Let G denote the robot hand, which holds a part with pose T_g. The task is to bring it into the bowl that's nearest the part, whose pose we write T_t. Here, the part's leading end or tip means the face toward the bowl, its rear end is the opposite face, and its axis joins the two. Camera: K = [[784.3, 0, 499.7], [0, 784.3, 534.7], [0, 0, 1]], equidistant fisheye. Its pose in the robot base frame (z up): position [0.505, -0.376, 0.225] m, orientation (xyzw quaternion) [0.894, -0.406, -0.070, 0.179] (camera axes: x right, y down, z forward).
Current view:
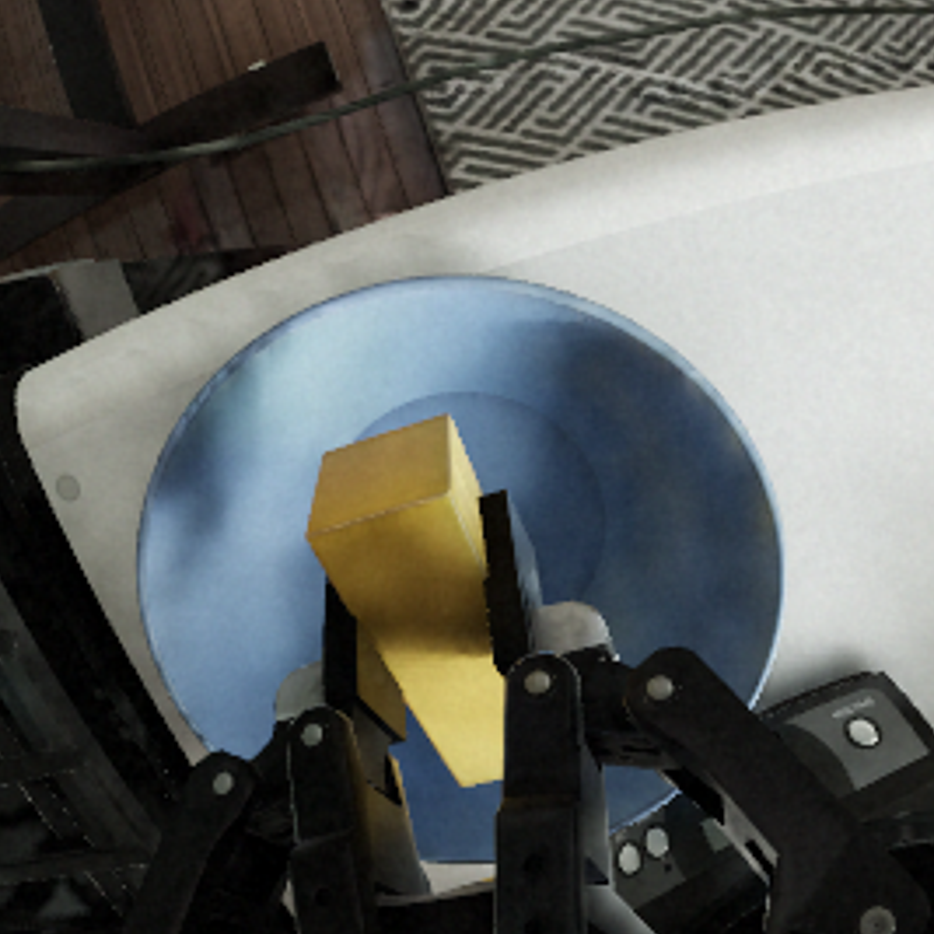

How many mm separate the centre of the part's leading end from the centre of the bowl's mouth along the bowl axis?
12.5 mm
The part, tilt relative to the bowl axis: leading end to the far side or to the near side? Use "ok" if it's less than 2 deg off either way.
near side
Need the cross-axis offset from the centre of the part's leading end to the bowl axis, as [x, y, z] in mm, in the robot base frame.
[-13.9, -13.1, 0.0]
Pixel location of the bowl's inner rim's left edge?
(145, 601)
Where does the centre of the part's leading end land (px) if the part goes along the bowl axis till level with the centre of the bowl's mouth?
(455, 556)
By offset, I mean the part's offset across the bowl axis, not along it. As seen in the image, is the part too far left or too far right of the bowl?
Too far left
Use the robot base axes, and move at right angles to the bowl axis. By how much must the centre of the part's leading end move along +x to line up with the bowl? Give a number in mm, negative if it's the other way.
-13.9
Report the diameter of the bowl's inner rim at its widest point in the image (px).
634 px
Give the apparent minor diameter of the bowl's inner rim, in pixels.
568 px
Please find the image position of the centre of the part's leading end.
(453, 579)
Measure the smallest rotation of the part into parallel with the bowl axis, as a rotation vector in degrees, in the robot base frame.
[-13, 10, 0]
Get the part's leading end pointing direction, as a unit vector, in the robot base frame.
[0.18, 0.22, -0.96]
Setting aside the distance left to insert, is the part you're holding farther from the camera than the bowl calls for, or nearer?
Nearer
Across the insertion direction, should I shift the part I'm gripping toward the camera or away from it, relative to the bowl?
I should shift it away from the camera.
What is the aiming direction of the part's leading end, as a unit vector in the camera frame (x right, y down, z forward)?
[-0.07, -0.62, 0.78]
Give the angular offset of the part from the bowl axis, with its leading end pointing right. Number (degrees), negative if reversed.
-4
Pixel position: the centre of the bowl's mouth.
(459, 627)
